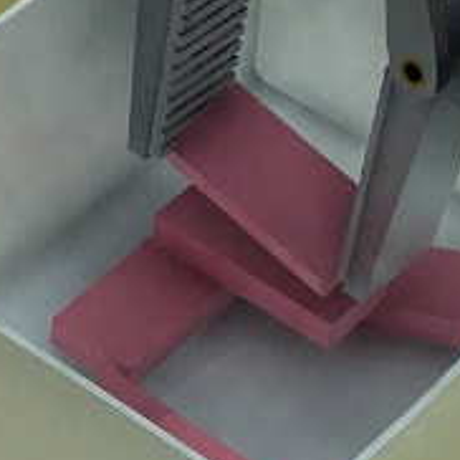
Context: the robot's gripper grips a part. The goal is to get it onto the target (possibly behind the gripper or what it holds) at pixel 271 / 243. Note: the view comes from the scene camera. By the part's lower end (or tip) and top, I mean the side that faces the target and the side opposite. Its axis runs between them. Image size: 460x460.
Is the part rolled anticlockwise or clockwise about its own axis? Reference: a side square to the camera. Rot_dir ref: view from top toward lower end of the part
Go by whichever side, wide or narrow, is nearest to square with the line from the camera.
Anticlockwise
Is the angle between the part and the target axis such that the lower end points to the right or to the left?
Right
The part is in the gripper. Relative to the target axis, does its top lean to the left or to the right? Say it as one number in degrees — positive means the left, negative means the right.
+9
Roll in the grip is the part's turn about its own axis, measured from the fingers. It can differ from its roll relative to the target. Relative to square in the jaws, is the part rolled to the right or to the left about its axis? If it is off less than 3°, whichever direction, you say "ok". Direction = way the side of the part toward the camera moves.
Left
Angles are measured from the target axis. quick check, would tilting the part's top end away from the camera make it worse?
no
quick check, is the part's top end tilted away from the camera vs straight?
no
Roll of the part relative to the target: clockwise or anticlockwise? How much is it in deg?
9° clockwise
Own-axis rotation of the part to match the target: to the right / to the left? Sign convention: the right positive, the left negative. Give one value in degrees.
+9
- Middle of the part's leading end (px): x=280, y=197
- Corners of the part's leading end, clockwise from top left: x=166, y=161, x=239, y=99, x=396, y=234, x=322, y=298
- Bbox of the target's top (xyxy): [151, 163, 392, 326]
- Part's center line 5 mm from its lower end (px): x=278, y=184
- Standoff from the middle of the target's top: 13.2 mm
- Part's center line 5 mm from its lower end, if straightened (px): x=283, y=179
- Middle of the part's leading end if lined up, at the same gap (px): x=278, y=196
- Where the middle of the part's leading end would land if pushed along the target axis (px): x=273, y=244
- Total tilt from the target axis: 18°
